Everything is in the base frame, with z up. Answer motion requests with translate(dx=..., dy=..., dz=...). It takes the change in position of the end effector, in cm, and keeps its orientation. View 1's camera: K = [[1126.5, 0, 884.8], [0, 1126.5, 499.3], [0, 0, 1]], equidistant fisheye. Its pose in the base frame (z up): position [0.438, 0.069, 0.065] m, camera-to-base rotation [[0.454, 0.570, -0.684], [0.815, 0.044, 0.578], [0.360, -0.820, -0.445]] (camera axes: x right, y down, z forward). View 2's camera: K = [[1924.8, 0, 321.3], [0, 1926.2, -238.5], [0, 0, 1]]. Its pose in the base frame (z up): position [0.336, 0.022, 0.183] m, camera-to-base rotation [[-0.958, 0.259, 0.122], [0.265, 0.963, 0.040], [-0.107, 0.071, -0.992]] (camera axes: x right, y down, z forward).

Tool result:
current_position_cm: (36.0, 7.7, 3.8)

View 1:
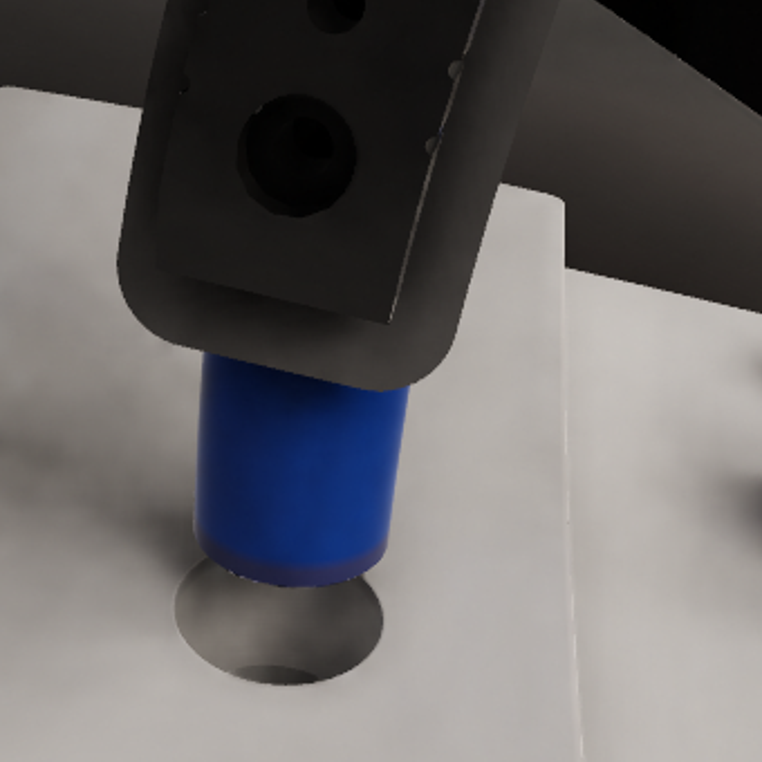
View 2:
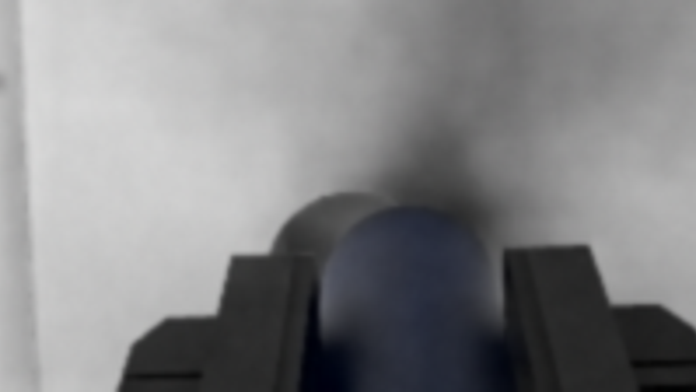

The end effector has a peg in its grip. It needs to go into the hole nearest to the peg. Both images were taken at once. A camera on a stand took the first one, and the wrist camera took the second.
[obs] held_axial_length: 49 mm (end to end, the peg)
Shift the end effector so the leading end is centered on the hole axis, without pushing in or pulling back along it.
translate(dx=0.5, dy=-0.1, dz=0.0)
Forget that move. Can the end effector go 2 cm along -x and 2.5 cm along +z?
translate(dx=-2.0, dy=0.0, dz=2.5)
